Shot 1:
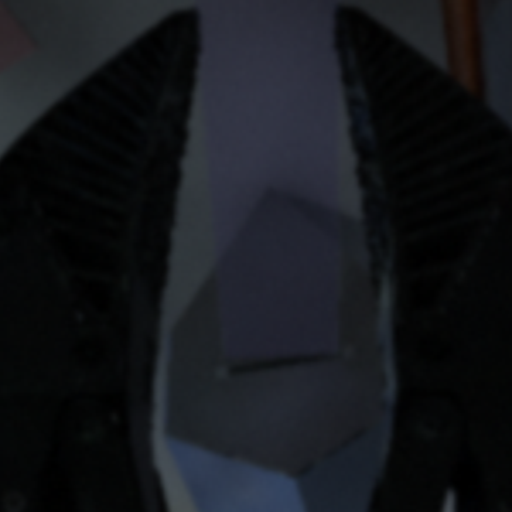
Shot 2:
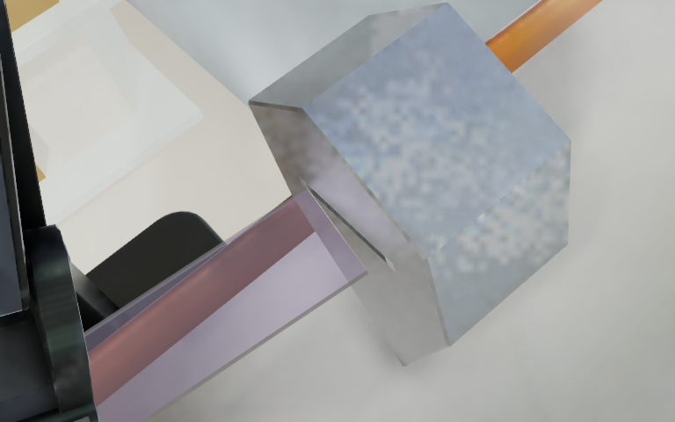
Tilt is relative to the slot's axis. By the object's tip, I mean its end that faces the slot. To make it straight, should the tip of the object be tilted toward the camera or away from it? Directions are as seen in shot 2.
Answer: The tip should be tilted 8° away from the camera.
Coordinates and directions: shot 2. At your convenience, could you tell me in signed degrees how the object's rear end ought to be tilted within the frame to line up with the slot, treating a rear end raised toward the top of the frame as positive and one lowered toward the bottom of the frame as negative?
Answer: -5°
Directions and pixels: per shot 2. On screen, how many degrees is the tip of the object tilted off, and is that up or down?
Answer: 5°, down
